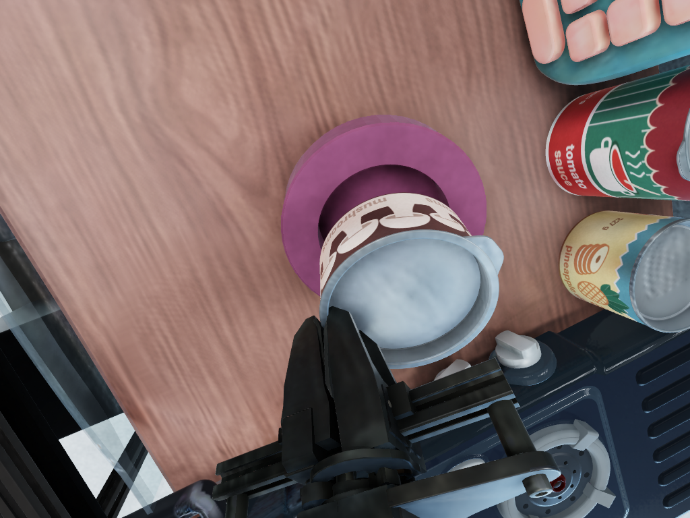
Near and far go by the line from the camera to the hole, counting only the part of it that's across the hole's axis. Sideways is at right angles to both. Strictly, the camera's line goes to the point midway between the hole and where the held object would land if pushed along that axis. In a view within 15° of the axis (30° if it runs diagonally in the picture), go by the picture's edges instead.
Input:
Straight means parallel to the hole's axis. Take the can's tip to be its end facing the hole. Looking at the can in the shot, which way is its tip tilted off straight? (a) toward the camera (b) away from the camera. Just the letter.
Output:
a
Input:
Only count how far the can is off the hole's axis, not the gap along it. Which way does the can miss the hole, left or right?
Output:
left
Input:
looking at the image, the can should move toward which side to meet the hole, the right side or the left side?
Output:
the right side
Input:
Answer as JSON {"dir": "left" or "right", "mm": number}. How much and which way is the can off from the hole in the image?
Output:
{"dir": "left", "mm": 0.8}
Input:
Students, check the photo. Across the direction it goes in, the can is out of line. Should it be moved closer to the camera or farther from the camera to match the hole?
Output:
Closer
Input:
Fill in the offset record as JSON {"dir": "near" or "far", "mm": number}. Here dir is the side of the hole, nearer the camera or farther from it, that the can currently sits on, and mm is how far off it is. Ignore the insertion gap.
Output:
{"dir": "far", "mm": 1.4}
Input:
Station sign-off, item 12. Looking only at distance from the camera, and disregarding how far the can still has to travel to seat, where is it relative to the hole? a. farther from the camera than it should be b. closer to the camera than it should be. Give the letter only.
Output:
a
